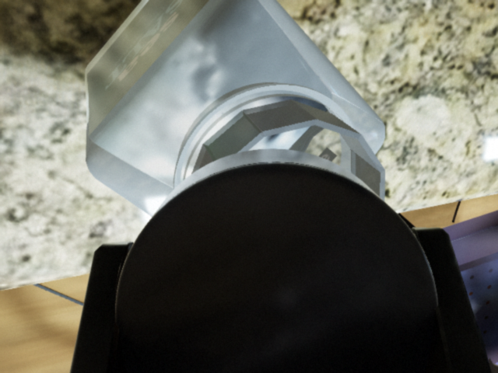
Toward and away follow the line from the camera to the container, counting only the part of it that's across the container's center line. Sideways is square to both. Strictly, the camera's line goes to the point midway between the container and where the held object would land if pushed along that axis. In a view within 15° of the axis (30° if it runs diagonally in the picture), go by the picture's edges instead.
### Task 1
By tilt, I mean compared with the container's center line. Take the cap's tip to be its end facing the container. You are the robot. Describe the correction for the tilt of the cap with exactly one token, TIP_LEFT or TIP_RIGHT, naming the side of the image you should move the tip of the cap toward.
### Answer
TIP_LEFT
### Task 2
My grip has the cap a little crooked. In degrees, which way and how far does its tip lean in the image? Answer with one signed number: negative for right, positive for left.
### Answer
-6.7°
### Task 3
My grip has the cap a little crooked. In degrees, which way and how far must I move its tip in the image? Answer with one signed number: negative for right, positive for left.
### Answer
6.7°
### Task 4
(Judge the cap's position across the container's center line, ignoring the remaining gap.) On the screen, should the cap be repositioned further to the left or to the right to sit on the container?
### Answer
It should be repositioned further to the right.
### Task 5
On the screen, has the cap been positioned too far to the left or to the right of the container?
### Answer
It has been positioned too far to the left.
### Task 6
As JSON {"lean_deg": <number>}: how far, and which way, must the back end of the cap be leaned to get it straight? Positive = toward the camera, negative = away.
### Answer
{"lean_deg": -22.8}
